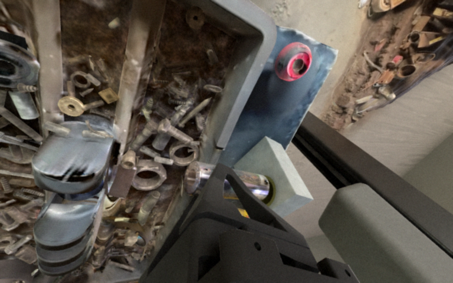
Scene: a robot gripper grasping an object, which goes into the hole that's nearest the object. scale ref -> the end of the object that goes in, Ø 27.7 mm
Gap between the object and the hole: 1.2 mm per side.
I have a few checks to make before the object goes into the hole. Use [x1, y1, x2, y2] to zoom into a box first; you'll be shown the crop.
[150, 120, 300, 270]
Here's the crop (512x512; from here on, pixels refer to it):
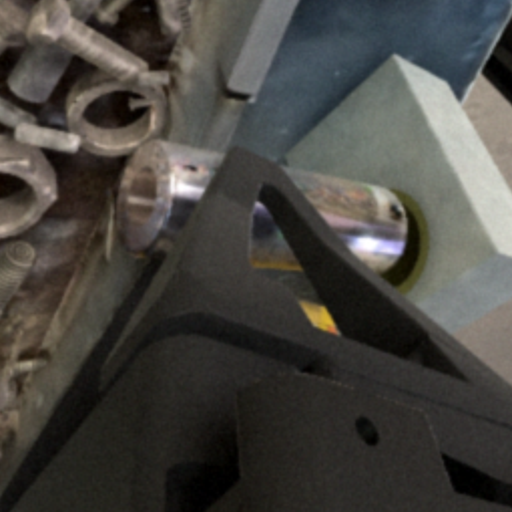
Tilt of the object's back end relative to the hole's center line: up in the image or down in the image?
down
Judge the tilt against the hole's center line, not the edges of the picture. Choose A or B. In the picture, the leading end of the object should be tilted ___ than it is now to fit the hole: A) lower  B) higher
A
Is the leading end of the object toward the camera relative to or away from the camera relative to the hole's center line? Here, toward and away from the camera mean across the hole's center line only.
toward
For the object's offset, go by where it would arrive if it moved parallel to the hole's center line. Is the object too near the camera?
Yes
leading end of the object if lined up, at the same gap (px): (361, 238)
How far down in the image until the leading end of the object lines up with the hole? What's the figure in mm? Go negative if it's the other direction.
3.5
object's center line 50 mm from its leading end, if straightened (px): (250, 195)
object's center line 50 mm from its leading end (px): (248, 214)
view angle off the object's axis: 41.5°
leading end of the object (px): (374, 230)
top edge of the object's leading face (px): (381, 186)
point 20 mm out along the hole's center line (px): (339, 232)
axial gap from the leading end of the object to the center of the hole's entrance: 9.9 mm
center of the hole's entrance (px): (382, 244)
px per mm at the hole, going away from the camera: 2.4
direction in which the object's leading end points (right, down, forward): [0.78, 0.24, 0.58]
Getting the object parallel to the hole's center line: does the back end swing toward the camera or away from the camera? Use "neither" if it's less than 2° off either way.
neither
